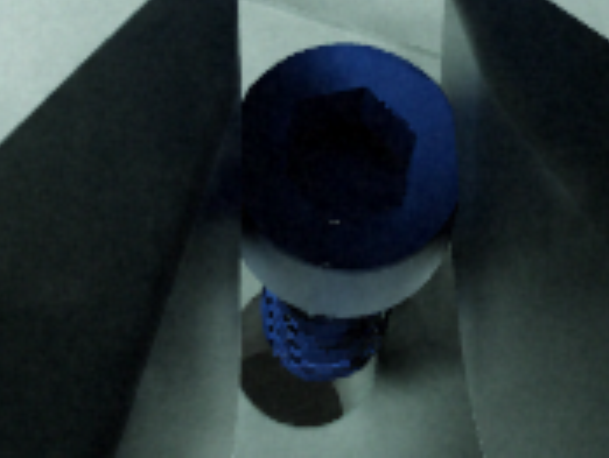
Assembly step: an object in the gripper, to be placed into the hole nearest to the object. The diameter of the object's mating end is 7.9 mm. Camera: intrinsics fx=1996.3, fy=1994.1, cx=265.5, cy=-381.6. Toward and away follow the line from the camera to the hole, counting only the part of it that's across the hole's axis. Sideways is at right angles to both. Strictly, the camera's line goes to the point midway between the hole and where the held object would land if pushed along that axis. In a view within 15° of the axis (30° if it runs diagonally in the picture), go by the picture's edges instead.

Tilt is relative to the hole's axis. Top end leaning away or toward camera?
toward
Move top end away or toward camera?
away
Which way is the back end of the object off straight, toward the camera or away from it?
Toward the camera, by 3.7°.
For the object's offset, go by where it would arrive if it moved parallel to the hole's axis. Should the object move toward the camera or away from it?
toward
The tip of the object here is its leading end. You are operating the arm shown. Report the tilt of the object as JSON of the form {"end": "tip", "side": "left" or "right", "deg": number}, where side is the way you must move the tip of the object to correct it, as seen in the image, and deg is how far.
{"end": "tip", "side": "left", "deg": 4.0}
